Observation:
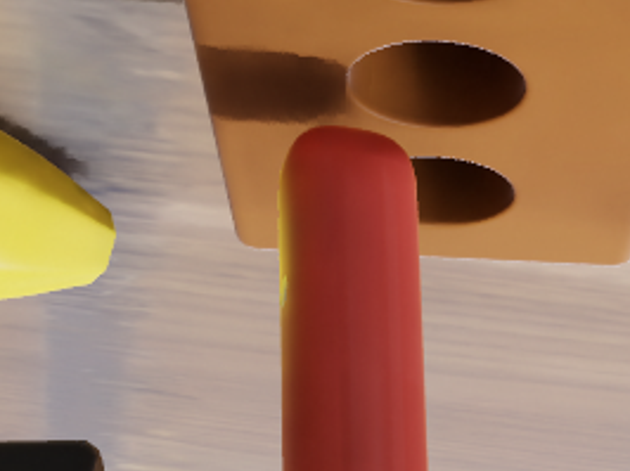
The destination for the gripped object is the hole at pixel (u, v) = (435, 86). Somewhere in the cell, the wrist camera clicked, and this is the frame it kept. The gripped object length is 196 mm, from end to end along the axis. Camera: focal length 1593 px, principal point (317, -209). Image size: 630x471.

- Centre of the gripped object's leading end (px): (345, 139)
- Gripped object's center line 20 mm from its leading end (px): (335, 313)
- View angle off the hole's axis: 61°
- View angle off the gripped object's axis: 62°
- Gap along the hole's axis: 6.1 mm
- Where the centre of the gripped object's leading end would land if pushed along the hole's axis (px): (348, 90)
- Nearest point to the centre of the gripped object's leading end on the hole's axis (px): (434, 135)
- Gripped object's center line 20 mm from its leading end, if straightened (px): (334, 314)
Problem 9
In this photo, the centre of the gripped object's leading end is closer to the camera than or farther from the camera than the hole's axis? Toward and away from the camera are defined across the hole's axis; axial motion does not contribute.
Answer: Farther
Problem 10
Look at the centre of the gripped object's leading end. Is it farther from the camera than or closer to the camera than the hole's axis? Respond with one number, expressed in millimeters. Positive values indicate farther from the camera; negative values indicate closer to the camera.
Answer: 2.1
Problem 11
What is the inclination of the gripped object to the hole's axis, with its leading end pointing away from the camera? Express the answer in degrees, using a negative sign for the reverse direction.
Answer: 1
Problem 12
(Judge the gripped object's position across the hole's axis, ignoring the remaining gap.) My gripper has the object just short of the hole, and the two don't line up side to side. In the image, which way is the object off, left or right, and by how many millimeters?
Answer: Left, 9.8 mm
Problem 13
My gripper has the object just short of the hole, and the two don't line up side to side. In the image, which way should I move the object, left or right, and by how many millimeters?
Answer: Right, 9.8 mm
